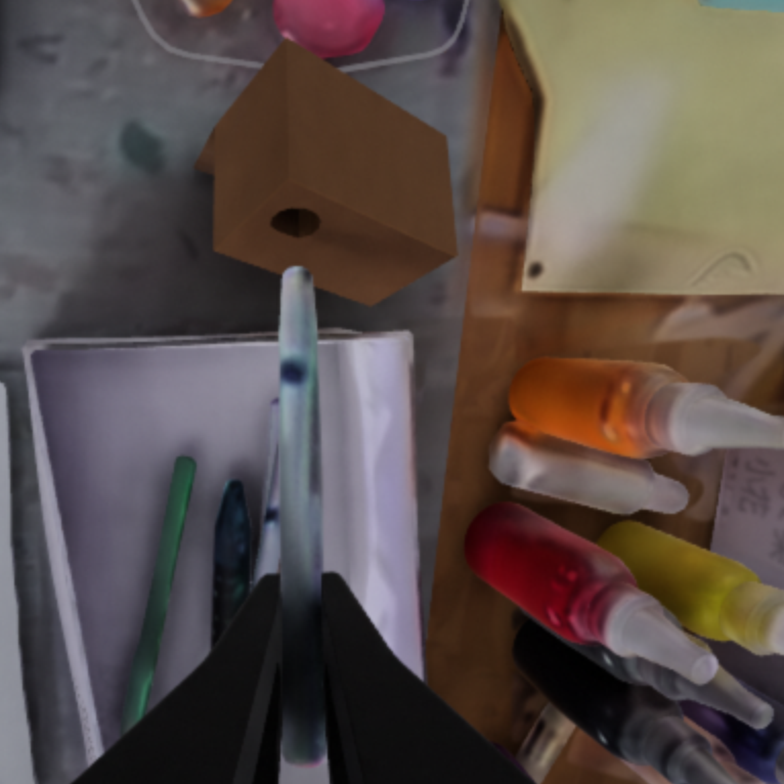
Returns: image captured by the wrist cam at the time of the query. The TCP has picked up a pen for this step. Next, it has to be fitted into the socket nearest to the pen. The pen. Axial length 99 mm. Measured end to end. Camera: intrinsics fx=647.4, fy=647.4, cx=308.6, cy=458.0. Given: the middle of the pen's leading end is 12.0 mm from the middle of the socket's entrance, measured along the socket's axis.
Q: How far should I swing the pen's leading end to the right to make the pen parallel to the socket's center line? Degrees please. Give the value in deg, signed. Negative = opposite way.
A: 0
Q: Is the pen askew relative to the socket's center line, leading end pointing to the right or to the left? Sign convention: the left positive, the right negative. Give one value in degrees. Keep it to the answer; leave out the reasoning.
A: 0
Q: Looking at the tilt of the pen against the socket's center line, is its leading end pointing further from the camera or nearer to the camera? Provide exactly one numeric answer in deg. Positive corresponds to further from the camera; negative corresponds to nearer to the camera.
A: 4
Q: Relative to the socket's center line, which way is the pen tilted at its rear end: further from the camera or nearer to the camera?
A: Nearer
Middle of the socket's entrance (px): (295,223)
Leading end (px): (297,271)
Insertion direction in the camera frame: [-0.03, -0.97, 0.25]
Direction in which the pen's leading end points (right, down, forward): [-0.02, -0.95, 0.31]
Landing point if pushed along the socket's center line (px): (295,222)
